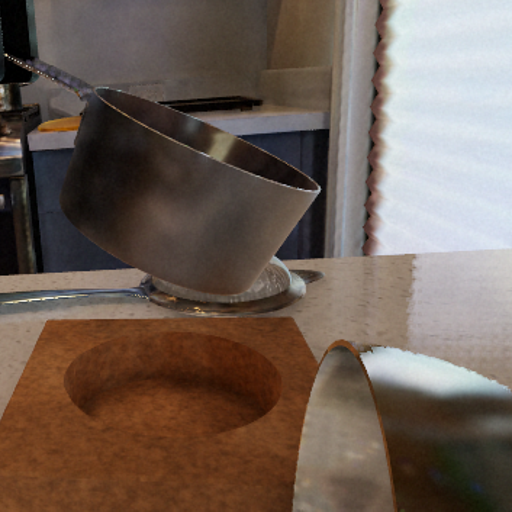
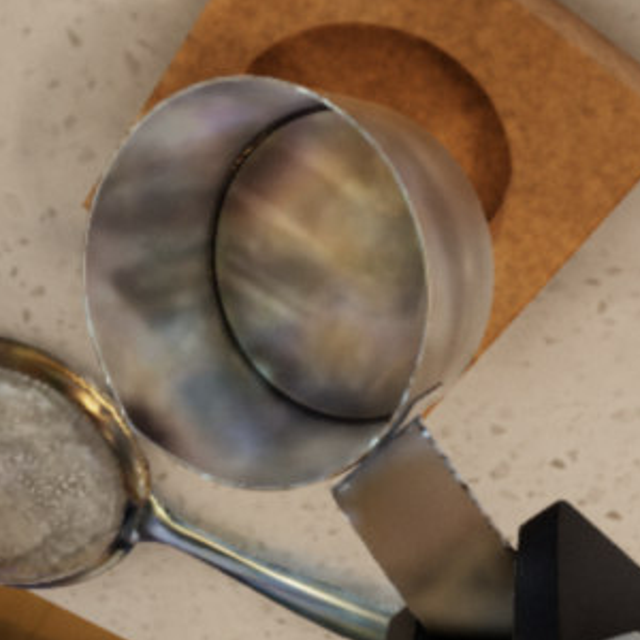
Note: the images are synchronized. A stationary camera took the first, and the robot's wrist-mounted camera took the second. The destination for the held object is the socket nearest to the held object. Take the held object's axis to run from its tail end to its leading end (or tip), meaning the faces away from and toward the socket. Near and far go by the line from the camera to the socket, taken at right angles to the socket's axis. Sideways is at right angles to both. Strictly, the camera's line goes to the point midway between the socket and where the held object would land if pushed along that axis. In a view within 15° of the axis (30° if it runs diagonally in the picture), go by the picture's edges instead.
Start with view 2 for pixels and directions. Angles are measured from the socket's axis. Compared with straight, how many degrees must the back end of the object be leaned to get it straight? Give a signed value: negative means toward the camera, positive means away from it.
+11°
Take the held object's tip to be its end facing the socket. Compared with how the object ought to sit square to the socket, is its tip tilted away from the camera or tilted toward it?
Away from the camera
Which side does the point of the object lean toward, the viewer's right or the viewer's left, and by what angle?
The viewer's right, 25°
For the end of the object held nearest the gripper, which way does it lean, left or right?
left
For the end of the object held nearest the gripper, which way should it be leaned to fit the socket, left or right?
right
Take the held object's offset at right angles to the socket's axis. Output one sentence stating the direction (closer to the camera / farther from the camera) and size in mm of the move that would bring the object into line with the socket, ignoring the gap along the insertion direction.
Move it 2 mm farther from the camera.
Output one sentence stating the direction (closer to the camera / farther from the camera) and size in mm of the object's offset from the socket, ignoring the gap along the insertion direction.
The object is 2 mm closer to the camera.
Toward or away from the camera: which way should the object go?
Away from the camera
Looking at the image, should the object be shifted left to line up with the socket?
Yes
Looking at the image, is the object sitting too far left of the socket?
No
